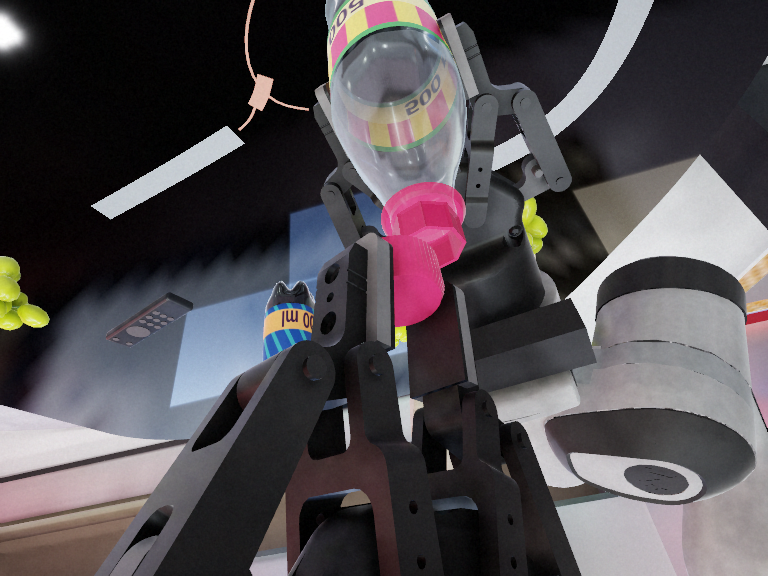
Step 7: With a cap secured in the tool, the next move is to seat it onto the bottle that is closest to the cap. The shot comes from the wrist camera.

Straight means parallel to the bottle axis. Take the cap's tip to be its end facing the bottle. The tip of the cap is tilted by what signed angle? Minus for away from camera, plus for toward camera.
-4.2°

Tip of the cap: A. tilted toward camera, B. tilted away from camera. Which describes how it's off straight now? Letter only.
B

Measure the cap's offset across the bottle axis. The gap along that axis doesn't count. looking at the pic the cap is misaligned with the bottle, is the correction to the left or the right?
to the right

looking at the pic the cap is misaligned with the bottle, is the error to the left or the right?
to the left

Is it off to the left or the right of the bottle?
left
